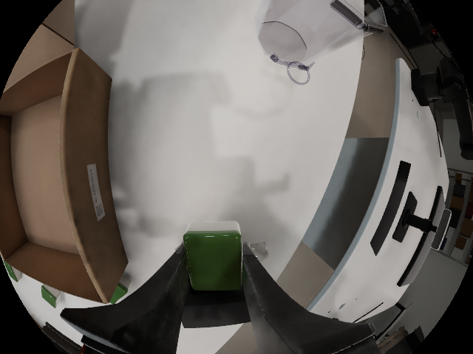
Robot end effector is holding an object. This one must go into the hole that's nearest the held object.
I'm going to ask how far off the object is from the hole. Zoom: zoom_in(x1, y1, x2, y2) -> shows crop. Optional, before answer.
zoom_in(170, 190, 290, 310)
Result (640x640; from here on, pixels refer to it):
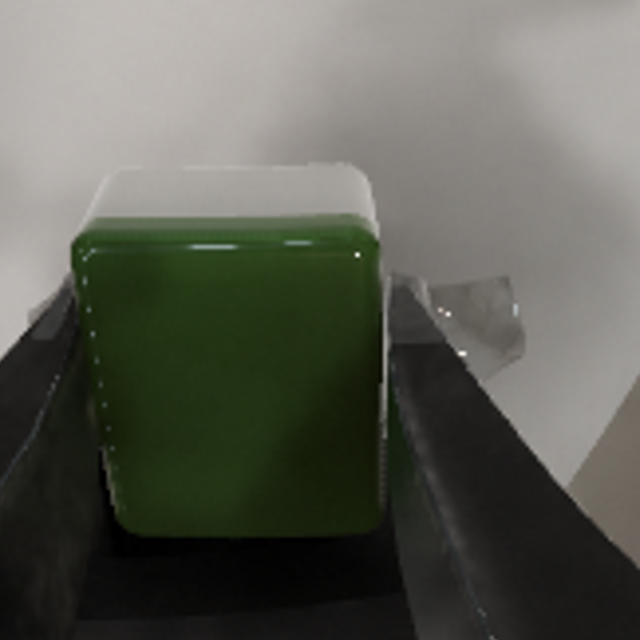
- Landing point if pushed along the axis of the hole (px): (255, 524)
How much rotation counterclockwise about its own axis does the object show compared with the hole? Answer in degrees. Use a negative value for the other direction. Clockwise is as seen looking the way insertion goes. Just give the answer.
-8
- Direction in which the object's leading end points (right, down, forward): [0.02, 0.99, 0.12]
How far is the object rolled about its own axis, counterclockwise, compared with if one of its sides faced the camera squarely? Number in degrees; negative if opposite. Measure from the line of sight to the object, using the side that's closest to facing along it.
-6
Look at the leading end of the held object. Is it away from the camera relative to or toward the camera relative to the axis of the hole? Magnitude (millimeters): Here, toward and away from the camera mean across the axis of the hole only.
Toward, 7 mm
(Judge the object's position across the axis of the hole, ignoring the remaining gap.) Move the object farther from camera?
Yes
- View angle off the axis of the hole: 45 degrees
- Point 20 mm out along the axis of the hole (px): (201, 391)
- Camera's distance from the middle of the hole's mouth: 13.8 cm
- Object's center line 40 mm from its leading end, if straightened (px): (235, 235)
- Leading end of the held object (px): (252, 490)
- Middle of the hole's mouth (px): (212, 495)
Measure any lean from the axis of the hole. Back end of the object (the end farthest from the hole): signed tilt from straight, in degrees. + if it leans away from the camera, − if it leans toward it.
3°
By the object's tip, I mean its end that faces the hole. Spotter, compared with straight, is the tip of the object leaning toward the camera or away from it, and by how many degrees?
Toward the camera, 3°
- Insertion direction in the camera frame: [0.00, 0.99, 0.17]
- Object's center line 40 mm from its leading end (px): (229, 228)
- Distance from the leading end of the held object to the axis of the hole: 9 mm
